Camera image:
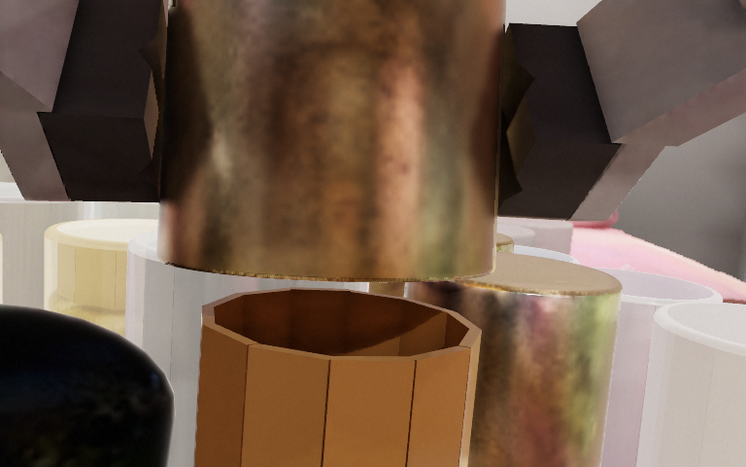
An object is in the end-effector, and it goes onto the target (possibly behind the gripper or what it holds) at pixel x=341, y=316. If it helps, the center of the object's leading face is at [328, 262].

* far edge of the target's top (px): [341, 287]
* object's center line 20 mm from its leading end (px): [334, 96]
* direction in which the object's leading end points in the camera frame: [-0.04, 1.00, 0.05]
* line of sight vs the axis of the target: 76°
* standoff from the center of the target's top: 6.6 mm
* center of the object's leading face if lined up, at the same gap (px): [344, 263]
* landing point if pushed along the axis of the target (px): [324, 315]
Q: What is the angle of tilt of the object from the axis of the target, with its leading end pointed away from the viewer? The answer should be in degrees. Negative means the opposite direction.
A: -5
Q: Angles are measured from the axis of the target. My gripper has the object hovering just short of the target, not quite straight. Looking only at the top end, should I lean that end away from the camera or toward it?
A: Toward the camera.
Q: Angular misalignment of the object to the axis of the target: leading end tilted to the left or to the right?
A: right
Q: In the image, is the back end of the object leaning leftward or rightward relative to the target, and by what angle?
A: Leftward, 2°
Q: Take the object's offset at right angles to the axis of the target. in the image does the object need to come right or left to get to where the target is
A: right
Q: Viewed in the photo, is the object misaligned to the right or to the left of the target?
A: Left
